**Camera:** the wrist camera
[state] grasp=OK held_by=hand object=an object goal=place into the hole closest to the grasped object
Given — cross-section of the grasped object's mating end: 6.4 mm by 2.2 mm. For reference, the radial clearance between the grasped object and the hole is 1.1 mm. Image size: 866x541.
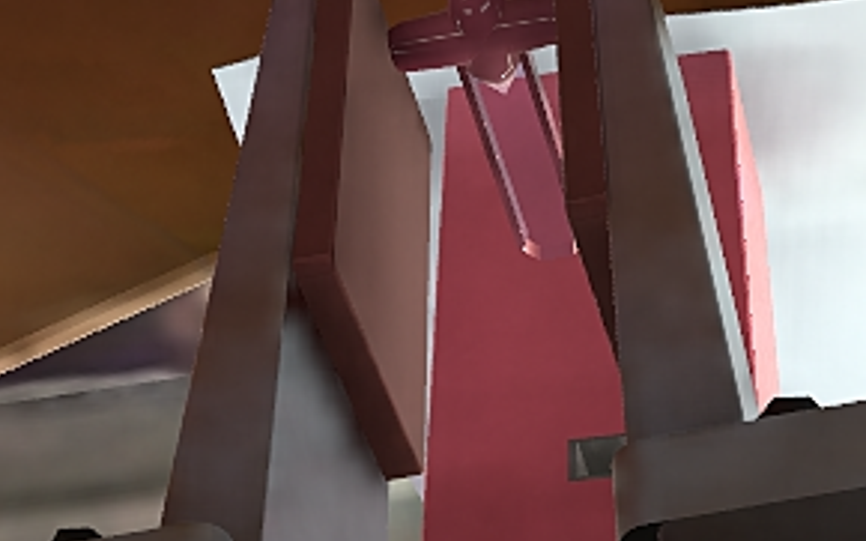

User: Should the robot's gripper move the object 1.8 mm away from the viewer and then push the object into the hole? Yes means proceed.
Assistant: No. Swing the object's rear end 9° toward the viewer, pivoting on its leading end. Then make that move, and push it straight in.

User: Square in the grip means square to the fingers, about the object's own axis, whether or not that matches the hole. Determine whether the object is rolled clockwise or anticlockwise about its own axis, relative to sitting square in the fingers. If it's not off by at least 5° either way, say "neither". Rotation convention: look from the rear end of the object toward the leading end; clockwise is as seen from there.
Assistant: neither
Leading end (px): (557,251)
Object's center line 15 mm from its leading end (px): (515,125)
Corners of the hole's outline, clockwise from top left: (577,442), (658,433), (659,468), (577,476)
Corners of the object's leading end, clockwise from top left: (528,249), (587,239), (586,253), (528,263)
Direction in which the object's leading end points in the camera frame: [0.31, 0.80, 0.52]
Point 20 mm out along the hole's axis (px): (578,336)
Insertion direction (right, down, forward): [0.29, 0.71, 0.65]

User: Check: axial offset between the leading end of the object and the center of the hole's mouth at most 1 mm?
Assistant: No
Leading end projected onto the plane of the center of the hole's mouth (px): (628,467)
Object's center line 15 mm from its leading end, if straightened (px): (521,141)
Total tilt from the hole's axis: 9°
